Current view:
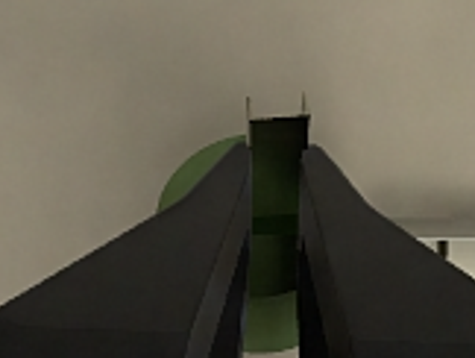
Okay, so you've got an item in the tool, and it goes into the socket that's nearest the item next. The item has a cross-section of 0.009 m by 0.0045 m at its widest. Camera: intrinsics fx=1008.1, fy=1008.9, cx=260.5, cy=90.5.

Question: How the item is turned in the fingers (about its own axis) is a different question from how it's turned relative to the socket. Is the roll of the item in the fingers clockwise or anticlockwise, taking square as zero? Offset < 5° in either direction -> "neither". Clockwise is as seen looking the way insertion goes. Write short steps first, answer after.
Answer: Across its leading end, its midline runs from (248,206) to (301,201)
Square in the fingers, that would run from (248,203) to (302,204)
So it's rolled about 9° anticlockwise
Final answer: Anticlockwise
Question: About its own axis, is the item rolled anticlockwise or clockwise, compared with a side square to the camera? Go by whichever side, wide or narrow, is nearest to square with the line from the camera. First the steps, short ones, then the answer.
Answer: Across its leading end, its midline runs from (248,206) to (301,201)
Square to the camera, that would run from (248,203) to (302,204)
So it's rolled about 9° anticlockwise
Final answer: Anticlockwise
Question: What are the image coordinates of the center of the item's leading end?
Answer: (275,203)
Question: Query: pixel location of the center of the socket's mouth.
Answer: (255,210)
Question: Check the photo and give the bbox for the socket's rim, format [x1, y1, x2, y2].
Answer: [211, 186, 298, 235]
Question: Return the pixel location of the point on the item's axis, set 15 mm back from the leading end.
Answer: (276,147)
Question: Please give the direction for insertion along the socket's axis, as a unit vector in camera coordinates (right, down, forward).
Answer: [0.06, 0.66, 0.75]
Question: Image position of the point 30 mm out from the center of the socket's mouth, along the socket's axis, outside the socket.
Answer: (242,92)
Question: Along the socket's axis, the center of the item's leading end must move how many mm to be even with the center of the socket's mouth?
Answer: 1.4 mm
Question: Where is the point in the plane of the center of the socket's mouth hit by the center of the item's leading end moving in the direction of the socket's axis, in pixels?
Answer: (275,208)
